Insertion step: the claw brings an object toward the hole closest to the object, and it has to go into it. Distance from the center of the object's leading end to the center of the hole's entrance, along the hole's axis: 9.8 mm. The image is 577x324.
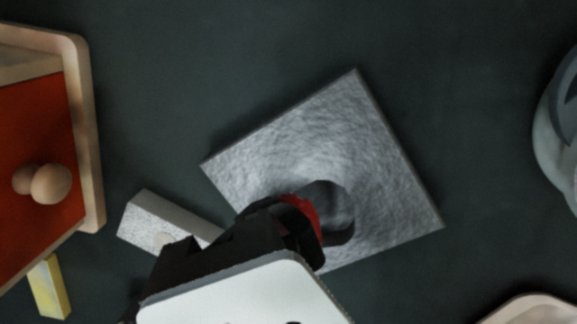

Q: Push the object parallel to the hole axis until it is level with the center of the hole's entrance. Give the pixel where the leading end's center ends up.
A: (284, 220)
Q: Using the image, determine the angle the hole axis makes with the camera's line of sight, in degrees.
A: 35
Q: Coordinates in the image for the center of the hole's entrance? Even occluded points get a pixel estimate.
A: (315, 216)
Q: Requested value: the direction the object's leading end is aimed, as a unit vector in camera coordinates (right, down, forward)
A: [0.02, -0.44, 0.90]
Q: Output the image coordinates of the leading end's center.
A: (282, 229)
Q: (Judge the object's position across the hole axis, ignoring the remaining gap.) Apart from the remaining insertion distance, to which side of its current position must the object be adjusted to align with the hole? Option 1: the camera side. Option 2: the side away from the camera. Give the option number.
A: 1
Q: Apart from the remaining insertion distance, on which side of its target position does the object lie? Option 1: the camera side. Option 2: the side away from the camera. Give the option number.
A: 2
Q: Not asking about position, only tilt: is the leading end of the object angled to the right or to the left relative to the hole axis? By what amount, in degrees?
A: 7° left
